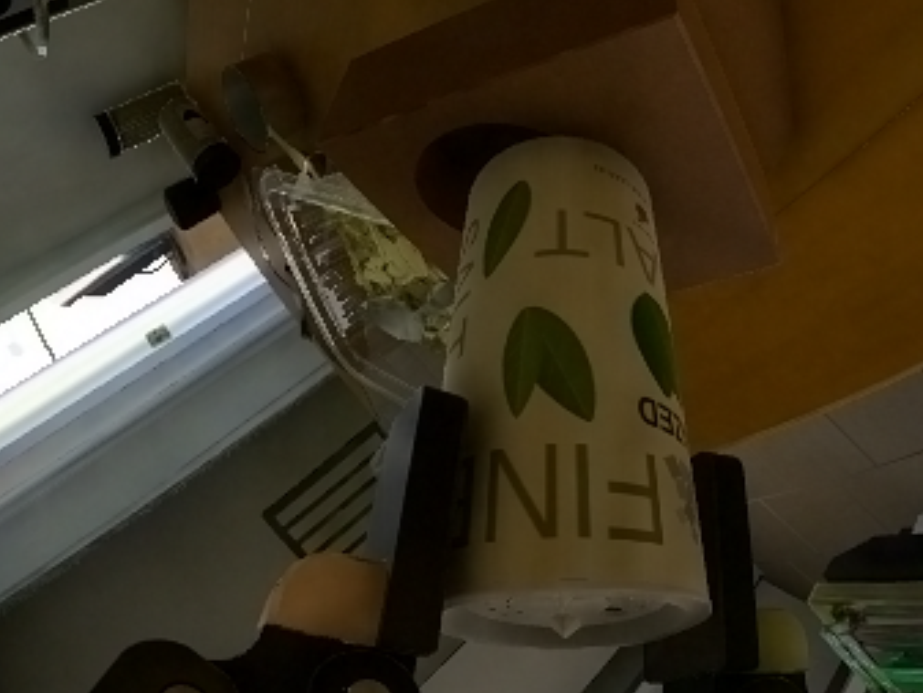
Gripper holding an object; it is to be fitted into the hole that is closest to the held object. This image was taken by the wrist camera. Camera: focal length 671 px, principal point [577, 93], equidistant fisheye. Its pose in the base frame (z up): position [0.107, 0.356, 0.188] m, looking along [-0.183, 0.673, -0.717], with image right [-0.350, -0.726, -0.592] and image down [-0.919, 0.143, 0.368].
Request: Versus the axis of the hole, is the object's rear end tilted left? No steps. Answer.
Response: No

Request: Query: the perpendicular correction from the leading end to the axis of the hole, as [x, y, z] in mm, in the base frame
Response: [5.6, 8.8, 7.5]

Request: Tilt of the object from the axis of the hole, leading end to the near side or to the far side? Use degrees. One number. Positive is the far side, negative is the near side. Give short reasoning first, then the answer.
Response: Leading end at [559, 204]
50 mm back along its center line: [561, 393]
If it were straight, that would be at [547, 413]
The difference has a component of 17.5 px to the near side
At about 2.13 px/mm, that's 17.5 / 2.13 = 8.2 mm
Its rear end leans asin(8.2 / 50) = 9° that way, so its leading end points to the far side
=> 9

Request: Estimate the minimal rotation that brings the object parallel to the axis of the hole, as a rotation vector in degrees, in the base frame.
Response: [-6, -5, -6]

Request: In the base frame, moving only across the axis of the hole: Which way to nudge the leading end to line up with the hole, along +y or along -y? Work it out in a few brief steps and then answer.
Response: Move right ≈ -12.8 mm, along [-0.45, -0.67, -0.59]
Move to the far side ≈ 0.3 mm, along [-0.77, 0.63, -0.13]
y: -12.8 × -0.67 + 0.3 × 0.63 = 8.8 mm
=> +y

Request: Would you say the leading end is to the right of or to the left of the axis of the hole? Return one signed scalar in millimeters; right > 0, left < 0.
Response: 12.8

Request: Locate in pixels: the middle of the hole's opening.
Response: [503, 189]

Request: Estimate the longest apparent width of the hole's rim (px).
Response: 181 px

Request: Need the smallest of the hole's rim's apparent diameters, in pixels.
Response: 117 px

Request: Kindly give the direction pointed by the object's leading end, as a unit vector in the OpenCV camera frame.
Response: [-0.03, -0.52, 0.85]

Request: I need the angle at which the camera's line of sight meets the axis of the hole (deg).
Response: 50°

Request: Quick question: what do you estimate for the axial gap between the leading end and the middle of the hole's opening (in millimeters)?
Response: 3.2 mm

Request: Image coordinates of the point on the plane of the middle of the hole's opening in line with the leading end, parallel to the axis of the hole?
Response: [560, 193]
